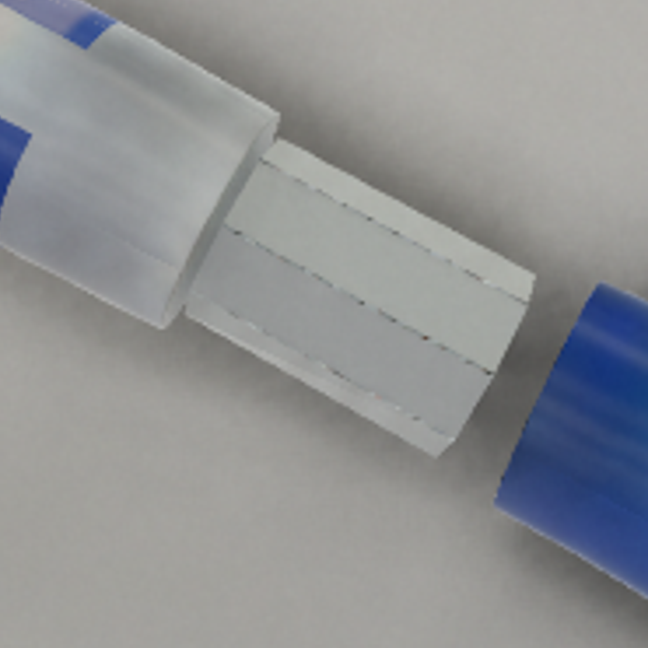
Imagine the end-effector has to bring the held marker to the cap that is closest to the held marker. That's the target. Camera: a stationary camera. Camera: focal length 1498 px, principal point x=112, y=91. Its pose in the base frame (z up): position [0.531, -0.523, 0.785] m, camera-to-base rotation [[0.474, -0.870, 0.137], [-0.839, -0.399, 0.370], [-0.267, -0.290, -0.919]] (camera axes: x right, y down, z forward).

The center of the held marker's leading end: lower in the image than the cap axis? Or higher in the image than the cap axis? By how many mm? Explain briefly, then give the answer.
Leading end at x=486, y=366, cap at x=547, y=393
Gap along the axis ≈ 3.9 mm
Pushed straight in, it lands at x=544, y=395
Its miss has a component of 3.3 px toward the bottom of the picture
Scale that way ≈ 16.11 px/mm
Offset = 3.3 / 16.11 = 0.2 mm
Answer: Lower, 0.2 mm
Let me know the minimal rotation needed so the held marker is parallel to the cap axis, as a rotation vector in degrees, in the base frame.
[-11, 0, 1]
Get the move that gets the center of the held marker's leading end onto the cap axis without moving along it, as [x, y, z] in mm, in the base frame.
[0.4, 0.0, -2.1]
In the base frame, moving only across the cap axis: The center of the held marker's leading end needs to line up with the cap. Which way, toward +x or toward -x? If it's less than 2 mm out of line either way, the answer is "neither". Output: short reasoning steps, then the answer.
Move toward the bottom of the picture ≈ -0.2 mm, along [-1.00, 0.00, -0.09]
Move away from the viewer ≈ 2.2 mm, along [0.09, 0.00, -1.00]
x: -0.2 × -1.0 + 2.2 × 0.09 = 0.4 mm
Answer: neither
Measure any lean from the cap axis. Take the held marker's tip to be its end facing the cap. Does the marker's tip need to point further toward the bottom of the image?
No
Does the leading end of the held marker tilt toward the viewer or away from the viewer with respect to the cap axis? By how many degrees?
Away, 11 deg
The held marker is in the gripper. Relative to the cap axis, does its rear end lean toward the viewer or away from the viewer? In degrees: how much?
Toward, 11 deg
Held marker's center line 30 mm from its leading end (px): x=74, y=139
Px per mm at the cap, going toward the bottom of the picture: 15.9
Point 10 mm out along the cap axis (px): x=402, y=321
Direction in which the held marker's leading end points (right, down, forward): [0.86, 0.47, -0.20]
